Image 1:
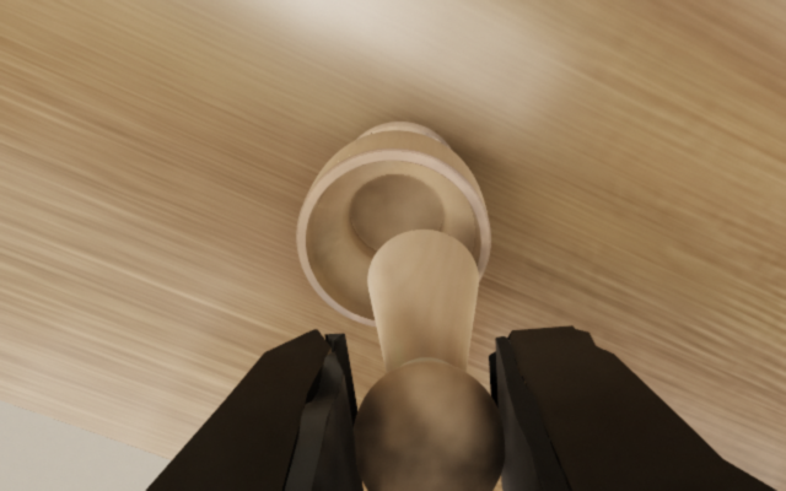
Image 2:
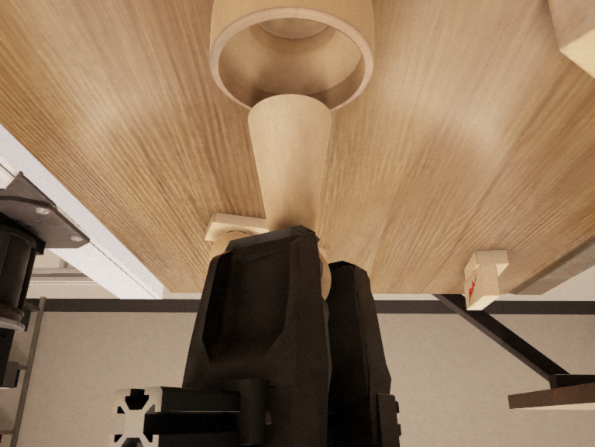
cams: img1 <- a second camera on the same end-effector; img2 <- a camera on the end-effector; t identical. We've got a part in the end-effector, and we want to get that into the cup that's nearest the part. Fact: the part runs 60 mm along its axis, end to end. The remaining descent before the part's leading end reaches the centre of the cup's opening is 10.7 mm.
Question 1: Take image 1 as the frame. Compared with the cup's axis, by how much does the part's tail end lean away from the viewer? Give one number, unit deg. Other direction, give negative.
-2
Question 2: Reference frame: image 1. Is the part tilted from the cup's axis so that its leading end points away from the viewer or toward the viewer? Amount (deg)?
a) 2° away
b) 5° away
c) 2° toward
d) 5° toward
a
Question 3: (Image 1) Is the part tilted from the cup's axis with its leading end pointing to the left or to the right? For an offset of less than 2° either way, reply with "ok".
ok
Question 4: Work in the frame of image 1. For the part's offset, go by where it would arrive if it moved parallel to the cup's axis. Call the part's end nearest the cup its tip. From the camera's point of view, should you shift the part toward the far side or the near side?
The near side
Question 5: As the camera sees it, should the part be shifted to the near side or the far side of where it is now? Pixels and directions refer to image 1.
the near side
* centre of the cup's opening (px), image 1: (392, 246)
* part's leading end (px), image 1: (422, 281)
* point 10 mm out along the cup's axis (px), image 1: (391, 263)
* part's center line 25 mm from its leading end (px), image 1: (425, 340)
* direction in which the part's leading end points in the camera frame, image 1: [0.04, -0.36, 0.93]
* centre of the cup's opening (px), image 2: (291, 72)
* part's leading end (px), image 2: (289, 119)
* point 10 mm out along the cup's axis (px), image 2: (291, 101)
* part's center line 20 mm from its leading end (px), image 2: (290, 178)
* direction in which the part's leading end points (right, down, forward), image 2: [-0.02, -0.92, 0.39]
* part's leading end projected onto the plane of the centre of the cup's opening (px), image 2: (290, 90)
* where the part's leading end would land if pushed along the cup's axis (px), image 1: (422, 261)
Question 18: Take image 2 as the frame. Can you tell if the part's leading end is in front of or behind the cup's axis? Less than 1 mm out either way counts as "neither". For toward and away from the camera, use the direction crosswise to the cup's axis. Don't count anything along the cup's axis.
behind
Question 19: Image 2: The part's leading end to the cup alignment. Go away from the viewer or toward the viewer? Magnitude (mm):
toward, 8.2 mm
